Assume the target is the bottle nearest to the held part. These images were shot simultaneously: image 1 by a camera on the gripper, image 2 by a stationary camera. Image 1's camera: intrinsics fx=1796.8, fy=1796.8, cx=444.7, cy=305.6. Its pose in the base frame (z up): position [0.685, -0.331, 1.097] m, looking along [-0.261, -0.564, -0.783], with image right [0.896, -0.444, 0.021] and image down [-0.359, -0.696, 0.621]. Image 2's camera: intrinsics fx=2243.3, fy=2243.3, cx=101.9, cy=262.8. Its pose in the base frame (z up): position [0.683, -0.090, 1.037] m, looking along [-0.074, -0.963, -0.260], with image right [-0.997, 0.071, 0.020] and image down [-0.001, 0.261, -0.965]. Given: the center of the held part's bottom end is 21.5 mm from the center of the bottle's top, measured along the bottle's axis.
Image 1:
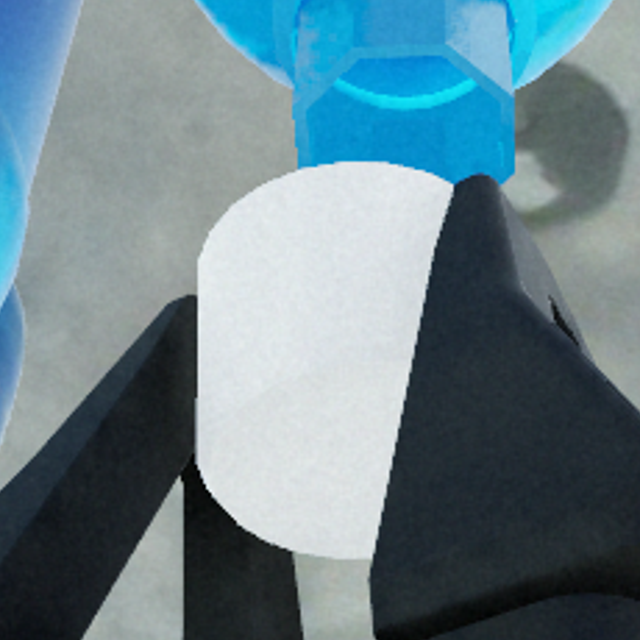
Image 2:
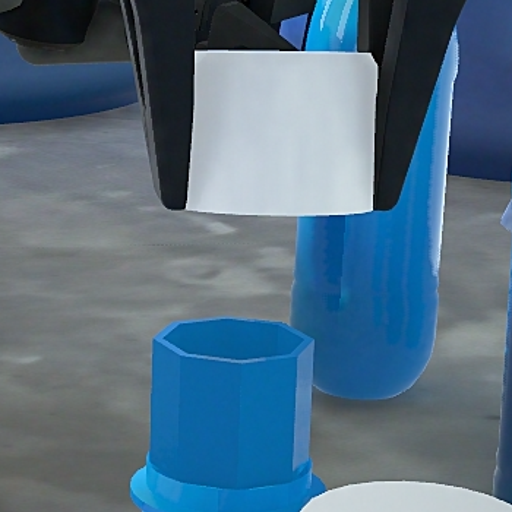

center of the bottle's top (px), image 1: (405, 140)
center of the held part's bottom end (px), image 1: (353, 277)
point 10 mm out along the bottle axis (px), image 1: (405, 193)
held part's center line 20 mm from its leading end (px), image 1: (364, 431)
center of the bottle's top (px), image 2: (233, 338)
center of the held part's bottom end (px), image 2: (274, 207)
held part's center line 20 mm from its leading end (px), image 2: (277, 78)
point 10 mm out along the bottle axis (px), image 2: (235, 277)
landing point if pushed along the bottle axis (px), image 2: (269, 339)
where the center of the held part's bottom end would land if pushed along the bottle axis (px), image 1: (356, 156)
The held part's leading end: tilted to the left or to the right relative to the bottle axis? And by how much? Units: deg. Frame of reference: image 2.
right, 1.2 degrees
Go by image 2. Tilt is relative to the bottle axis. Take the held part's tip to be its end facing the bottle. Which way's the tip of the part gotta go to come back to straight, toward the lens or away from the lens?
Away
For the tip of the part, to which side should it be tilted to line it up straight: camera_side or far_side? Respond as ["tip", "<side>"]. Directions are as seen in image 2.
["tip", "far_side"]
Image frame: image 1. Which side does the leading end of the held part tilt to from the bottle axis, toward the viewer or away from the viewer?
toward
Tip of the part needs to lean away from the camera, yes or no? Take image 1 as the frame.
Yes
